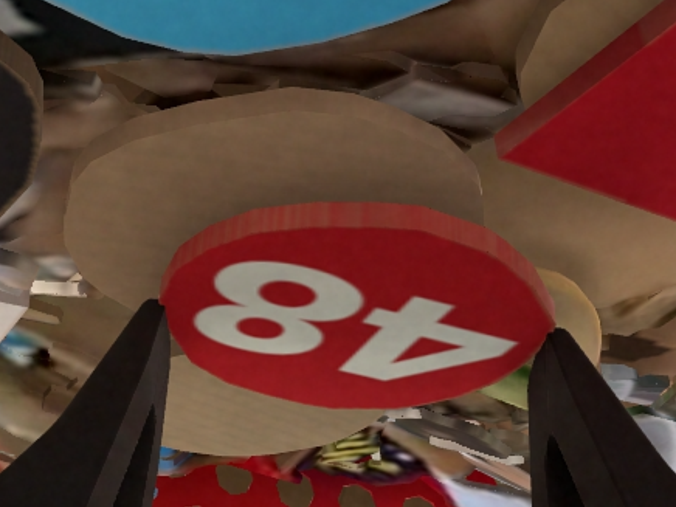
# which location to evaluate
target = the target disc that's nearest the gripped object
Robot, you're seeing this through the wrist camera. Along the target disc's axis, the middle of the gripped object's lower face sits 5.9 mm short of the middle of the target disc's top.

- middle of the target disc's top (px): [269, 243]
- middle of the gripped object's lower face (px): [353, 308]
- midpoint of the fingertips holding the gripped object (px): [350, 339]
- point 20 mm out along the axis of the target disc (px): [273, 374]
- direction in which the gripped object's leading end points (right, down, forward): [0.08, -0.81, 0.58]
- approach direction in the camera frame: [-0.02, -0.82, 0.57]
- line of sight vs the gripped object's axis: 62°
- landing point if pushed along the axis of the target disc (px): [351, 273]
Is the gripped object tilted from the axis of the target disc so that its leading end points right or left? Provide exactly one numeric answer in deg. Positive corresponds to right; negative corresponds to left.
6
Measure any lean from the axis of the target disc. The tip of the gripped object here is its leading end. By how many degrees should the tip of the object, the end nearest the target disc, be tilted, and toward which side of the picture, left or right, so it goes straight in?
6° to the left
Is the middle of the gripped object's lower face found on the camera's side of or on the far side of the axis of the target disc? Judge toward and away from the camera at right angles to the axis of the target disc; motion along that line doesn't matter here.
far side
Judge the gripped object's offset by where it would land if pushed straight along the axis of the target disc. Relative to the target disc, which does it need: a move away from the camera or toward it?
toward
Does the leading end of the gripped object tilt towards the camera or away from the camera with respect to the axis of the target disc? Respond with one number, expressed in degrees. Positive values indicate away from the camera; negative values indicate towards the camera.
1
